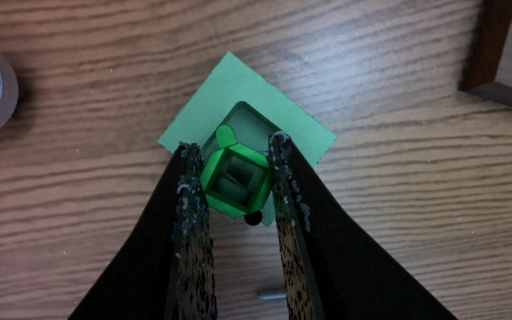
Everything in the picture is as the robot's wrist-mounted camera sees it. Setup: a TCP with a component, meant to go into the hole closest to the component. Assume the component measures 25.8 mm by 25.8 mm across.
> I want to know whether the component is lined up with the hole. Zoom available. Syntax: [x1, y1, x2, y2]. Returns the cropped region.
[120, 90, 350, 320]
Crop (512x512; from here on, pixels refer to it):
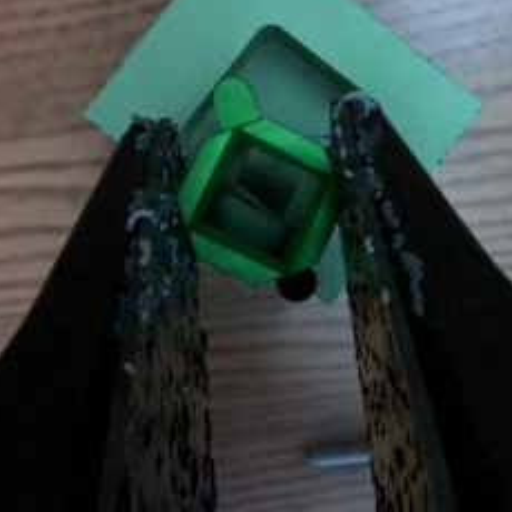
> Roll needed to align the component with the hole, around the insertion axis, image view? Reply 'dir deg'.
cw 12
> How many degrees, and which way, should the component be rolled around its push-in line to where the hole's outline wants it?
12° clockwise.
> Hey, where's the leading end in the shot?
(267, 180)
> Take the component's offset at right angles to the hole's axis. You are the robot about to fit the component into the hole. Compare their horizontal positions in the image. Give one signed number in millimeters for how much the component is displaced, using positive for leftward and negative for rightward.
+2.6 mm
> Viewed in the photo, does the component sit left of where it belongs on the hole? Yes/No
Yes
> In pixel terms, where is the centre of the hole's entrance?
(282, 126)
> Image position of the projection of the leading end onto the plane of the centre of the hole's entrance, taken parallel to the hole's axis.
(267, 180)
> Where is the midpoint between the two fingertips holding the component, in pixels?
(256, 134)
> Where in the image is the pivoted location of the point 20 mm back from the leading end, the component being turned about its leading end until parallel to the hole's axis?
(266, 184)
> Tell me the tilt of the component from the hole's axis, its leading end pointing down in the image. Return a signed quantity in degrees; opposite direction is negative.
-1
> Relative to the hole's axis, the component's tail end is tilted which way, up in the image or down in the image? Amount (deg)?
1 degree down
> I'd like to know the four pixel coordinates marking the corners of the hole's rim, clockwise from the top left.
(268, 16), (391, 112), (296, 236), (171, 140)
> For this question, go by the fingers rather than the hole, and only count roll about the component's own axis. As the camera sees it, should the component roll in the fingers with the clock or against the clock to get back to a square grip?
against the clock
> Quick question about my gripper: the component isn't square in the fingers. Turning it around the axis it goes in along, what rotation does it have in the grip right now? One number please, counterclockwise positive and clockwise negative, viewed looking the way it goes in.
-32°
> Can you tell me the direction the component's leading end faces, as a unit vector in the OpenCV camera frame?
[-0.03, -0.01, 1.00]
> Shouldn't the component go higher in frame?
Yes
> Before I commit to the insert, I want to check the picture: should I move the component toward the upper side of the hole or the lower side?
Move it toward the upper side in the picture.
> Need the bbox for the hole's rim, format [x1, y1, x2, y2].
[171, 16, 391, 236]
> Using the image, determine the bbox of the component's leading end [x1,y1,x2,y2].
[172, 85, 362, 275]
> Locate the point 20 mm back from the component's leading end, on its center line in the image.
(265, 187)
